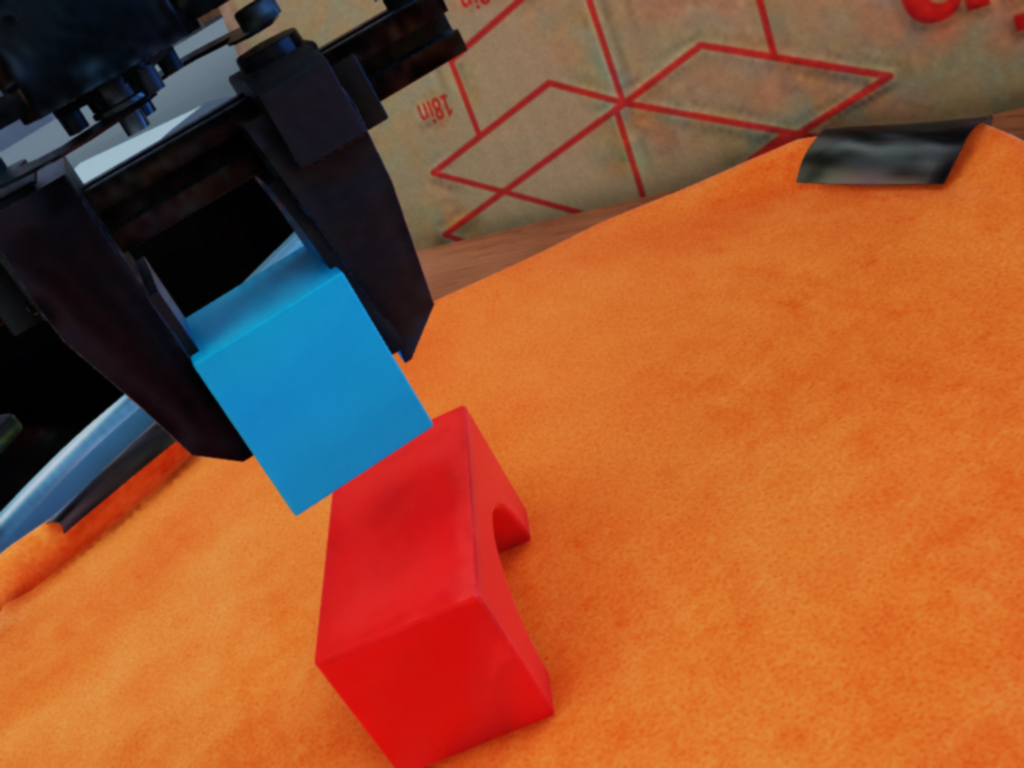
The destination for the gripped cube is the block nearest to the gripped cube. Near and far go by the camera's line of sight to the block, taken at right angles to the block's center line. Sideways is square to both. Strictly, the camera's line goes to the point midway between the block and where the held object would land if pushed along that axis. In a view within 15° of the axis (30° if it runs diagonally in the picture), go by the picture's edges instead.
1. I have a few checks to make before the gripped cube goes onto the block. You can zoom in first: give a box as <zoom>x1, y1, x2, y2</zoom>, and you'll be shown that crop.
<zoom>100, 218, 650, 768</zoom>
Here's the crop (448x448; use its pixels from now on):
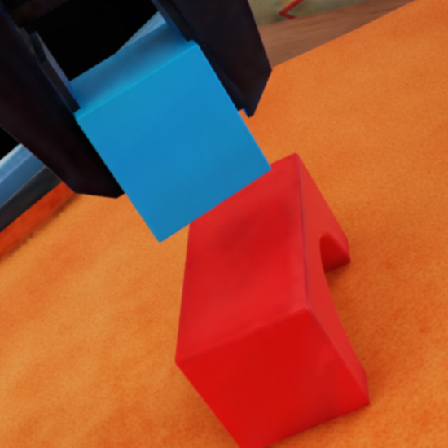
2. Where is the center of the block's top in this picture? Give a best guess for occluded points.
(241, 245)
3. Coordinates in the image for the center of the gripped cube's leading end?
(201, 183)
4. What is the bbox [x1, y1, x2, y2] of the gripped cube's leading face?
[136, 131, 274, 244]
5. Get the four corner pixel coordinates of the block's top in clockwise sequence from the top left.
(190, 198), (297, 150), (307, 306), (172, 362)
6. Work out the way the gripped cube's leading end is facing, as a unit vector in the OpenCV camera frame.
[0.45, 0.81, 0.39]
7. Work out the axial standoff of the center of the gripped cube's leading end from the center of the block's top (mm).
17.7 mm
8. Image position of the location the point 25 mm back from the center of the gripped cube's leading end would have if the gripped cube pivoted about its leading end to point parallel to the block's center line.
(138, 88)
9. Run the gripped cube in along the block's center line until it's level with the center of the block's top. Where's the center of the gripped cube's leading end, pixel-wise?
(241, 244)
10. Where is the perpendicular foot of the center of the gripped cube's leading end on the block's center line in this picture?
(201, 183)
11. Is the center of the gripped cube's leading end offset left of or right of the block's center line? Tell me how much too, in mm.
0.0 mm
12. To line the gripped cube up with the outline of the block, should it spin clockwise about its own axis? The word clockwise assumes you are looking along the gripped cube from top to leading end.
yes
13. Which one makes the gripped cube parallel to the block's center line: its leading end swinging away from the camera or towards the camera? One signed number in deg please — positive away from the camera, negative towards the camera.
5
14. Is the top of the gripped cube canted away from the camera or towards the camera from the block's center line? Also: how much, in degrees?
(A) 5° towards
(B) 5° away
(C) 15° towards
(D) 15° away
B
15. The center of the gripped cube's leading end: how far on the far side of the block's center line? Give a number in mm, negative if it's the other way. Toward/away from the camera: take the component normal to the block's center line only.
0.0
